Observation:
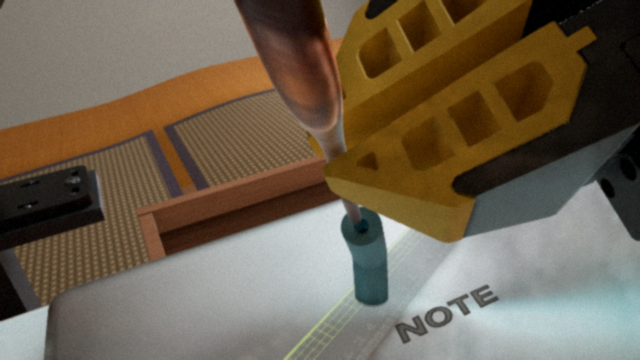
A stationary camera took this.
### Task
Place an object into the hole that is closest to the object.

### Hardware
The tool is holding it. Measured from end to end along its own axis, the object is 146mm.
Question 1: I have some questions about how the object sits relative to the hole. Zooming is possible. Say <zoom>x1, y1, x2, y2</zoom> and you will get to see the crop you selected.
<zoom>300, 150, 400, 250</zoom>
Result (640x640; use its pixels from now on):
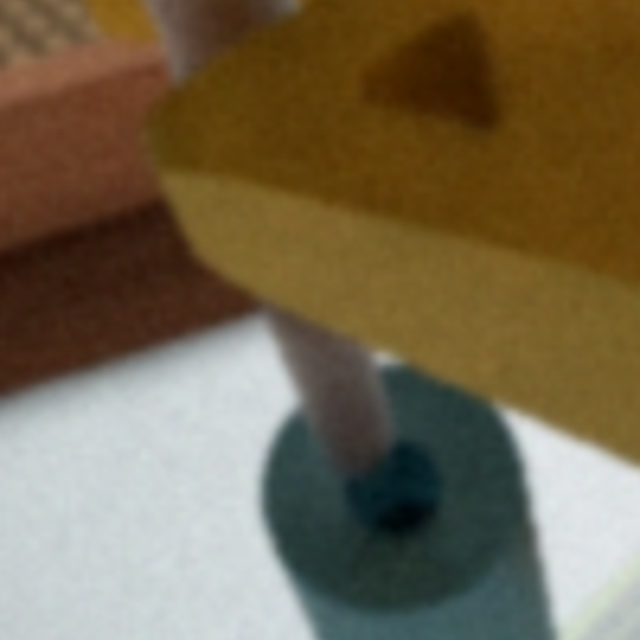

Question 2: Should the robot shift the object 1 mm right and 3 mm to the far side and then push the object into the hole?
No. That move goes the wrong way. Move the object 1 mm right and 3 mm to the near side. Then push it straight in.

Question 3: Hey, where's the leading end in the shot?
(358,449)

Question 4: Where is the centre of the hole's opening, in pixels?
(392,486)

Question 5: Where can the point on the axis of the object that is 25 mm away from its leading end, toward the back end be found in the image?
(311,306)

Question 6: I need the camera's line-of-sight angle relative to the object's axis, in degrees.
19 degrees

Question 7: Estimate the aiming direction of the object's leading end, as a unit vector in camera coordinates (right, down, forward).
[0.17, 0.39, 0.90]

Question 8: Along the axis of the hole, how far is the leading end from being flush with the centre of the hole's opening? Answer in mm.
1 mm

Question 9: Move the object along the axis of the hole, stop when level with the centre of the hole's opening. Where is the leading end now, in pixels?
(359,453)
